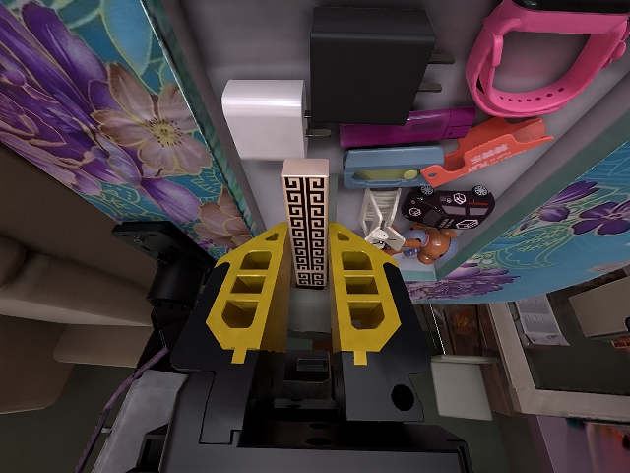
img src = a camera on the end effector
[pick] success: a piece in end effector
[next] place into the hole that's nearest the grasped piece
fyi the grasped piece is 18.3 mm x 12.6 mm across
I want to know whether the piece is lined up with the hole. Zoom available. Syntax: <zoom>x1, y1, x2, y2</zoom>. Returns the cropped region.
<zoom>230, 200, 370, 340</zoom>
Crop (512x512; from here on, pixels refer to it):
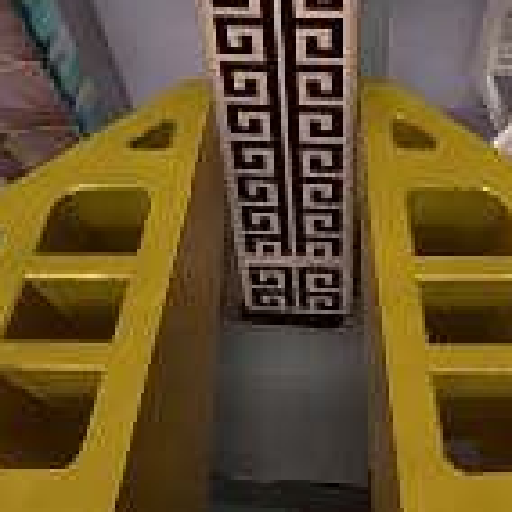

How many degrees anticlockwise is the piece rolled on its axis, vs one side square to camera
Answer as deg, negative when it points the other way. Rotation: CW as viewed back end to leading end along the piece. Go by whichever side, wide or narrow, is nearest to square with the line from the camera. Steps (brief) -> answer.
Across its leading end, its midline runs from (248, 282) to (350, 286)
Square to the camera, that would run from (248, 287) to (350, 280)
So it's rolled about 7° clockwise
Final answer: -7

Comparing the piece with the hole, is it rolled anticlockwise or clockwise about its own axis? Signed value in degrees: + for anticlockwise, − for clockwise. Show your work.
Across its leading end, its midline runs from (248, 282) to (350, 286)
Matched to the hole, that would run from (248, 280) to (350, 287)
So it's rolled about 2° anticlockwise
Final answer: +2

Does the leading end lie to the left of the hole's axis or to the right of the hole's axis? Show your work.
Leading end at (299, 284), hole at (287, 282)
Gap along the axis ≈ 3.2 mm
Pushed straight in, it lands at (299, 290)
Its miss has a component of 11.9 px to the right
Scale that way ≈ 5.65 px/mm
Offset = 11.9 / 5.65 = 2.1 mm
Final answer: Right

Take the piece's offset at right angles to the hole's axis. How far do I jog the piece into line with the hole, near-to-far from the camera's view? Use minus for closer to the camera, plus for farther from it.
+1.6 mm

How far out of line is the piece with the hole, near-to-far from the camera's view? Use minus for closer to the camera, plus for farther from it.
-1.6 mm

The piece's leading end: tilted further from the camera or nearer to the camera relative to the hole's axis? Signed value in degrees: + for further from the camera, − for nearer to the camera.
-12

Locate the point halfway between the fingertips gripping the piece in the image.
(289, 97)

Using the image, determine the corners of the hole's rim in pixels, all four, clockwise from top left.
(233, 238), (348, 246), (343, 329), (222, 320)

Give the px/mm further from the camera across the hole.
5.4

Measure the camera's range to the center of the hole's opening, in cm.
15.6 cm

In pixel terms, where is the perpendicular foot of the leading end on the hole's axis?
(286, 276)

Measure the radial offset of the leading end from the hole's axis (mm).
2.6

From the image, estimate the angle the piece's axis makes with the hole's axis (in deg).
12
